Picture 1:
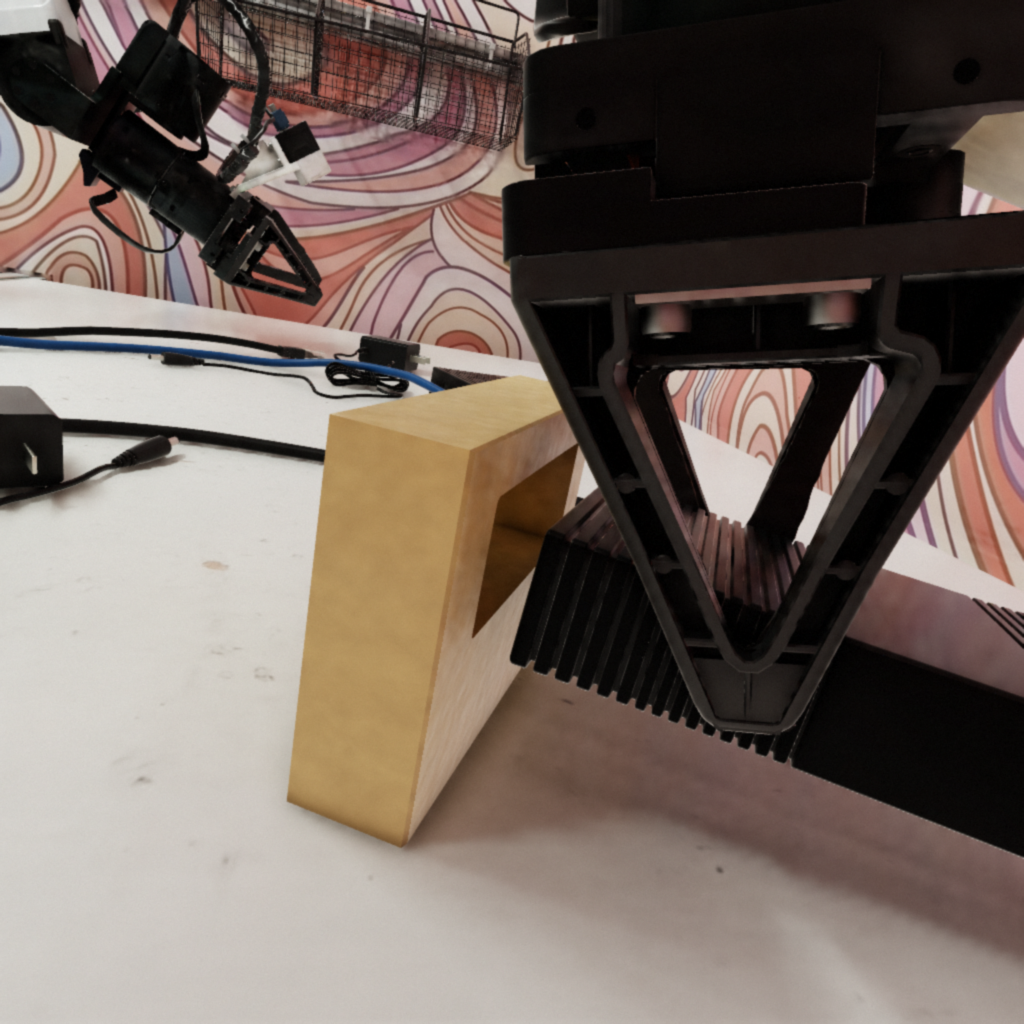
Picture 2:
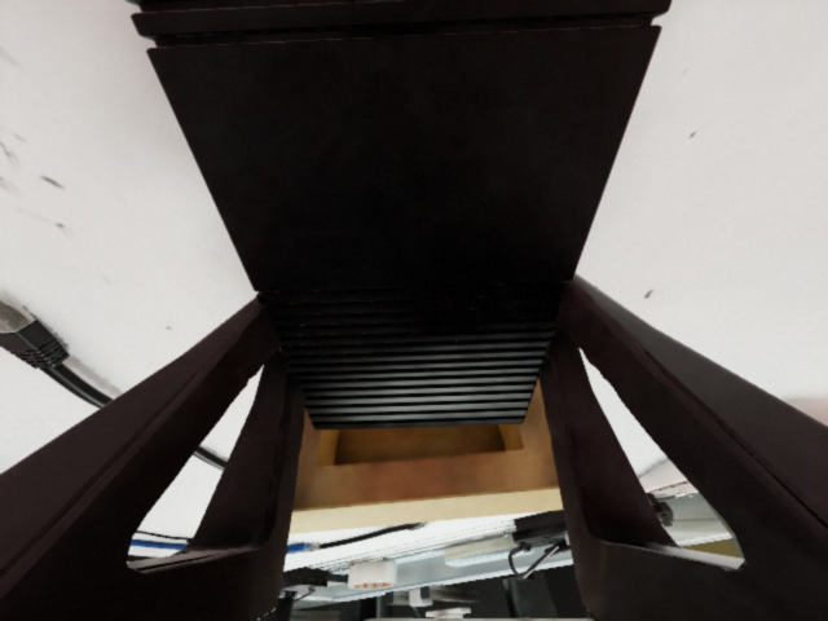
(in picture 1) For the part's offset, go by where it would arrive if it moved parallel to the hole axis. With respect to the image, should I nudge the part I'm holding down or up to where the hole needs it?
up
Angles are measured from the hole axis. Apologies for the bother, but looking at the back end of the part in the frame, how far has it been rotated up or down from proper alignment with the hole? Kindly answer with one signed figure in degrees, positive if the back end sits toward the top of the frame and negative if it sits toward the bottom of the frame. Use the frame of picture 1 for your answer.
-3°
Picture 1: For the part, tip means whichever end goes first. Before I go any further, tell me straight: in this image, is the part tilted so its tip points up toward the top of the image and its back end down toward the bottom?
Yes
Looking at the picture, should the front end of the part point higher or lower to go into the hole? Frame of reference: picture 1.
lower
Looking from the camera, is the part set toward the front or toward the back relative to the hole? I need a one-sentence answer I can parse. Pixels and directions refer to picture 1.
It is set toward the back.
